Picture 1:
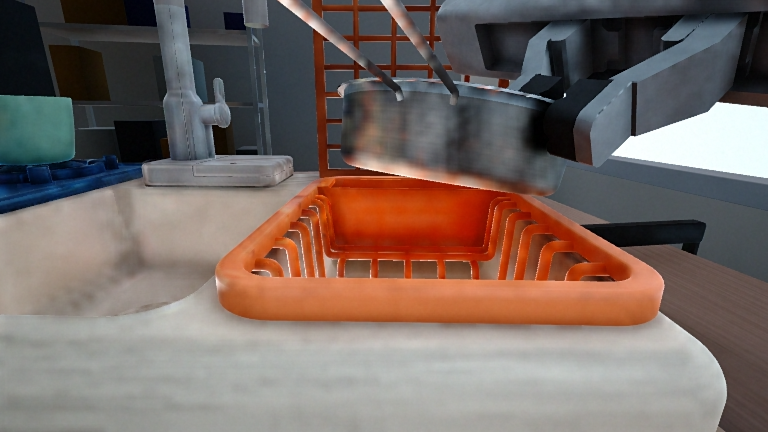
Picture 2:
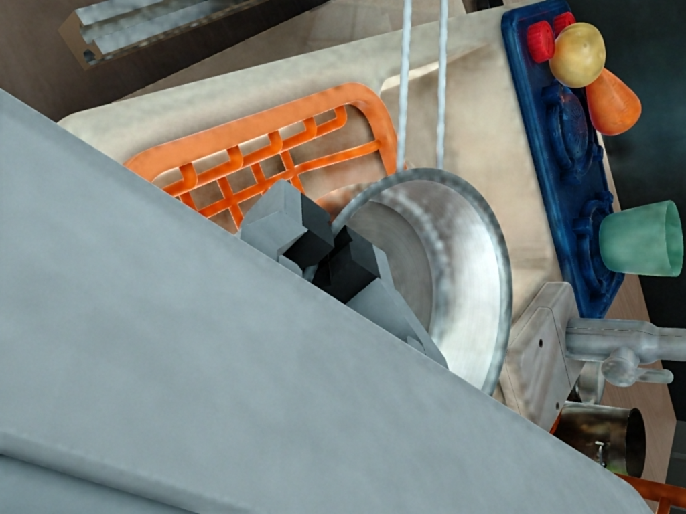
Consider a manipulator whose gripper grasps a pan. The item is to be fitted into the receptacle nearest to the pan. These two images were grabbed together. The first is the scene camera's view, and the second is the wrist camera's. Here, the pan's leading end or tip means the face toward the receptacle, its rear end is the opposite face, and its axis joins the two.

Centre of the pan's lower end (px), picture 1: [442, 179]
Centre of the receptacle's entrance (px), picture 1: [416, 206]
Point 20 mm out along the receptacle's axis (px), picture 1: [418, 162]
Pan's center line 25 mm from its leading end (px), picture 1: [453, 119]
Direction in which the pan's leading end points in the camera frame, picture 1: [-0.15, 0.98, 0.16]
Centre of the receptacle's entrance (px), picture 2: [352, 318]
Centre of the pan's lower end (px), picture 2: [357, 316]
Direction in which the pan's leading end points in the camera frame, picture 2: [-0.65, -0.12, 0.75]
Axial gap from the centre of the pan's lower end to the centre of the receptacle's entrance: 14.0 mm
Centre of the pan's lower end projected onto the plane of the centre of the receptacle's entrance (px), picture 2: [328, 315]
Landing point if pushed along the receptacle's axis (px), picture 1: [441, 210]

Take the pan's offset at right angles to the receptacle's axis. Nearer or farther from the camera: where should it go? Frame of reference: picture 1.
farther

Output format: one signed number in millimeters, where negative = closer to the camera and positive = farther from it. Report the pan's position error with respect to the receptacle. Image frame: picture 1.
-6.2

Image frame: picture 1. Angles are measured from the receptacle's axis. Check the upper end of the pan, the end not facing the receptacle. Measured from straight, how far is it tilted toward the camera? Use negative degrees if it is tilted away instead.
-8.2°

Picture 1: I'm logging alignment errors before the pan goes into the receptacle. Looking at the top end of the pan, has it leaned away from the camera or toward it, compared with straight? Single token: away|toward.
away

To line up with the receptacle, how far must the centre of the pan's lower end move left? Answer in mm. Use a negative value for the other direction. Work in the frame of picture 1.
11.1

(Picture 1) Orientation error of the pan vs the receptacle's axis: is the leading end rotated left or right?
Left

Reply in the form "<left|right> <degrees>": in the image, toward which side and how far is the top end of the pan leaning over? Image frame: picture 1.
right 7.5
